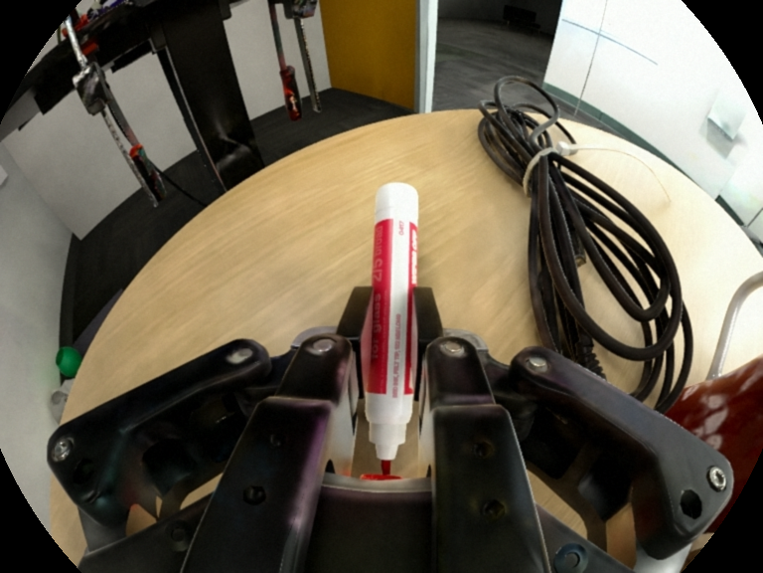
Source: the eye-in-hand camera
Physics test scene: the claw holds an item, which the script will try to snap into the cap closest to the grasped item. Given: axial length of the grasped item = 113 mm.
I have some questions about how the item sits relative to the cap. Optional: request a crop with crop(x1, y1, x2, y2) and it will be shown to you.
crop(340, 400, 440, 500)
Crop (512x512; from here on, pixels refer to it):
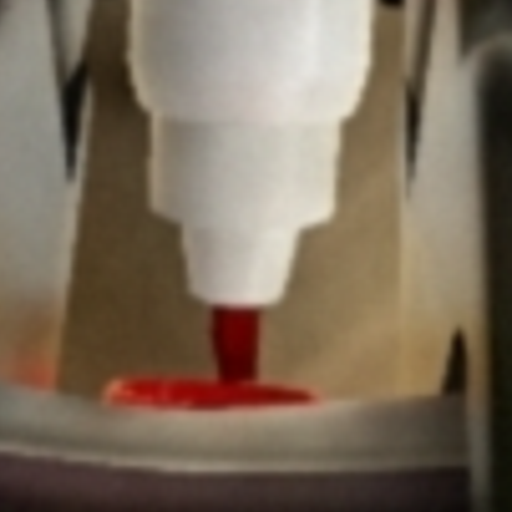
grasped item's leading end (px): [234, 377]
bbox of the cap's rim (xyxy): [118, 384, 315, 406]
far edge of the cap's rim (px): [216, 384]
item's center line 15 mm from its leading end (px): [244, 184]
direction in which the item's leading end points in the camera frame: [-0.05, 0.96, -0.29]
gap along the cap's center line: 1.4 mm
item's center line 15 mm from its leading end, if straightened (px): [242, 179]

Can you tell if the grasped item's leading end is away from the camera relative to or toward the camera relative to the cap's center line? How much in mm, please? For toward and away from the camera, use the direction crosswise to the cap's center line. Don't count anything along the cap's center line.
Can't tell exactly from this view: somewhere between 5.0 mm toward and 9.0 mm away. I'd look again from closer, or from another side.

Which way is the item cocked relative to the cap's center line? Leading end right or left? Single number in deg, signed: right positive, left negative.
-1

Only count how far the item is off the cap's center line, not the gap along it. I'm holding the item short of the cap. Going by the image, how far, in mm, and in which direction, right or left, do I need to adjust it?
1.3 mm, left

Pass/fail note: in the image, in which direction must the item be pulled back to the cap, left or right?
Left

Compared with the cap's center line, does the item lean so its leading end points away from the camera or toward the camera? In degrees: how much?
away, 15 deg

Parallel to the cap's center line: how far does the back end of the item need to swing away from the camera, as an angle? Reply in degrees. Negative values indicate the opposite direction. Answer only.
15
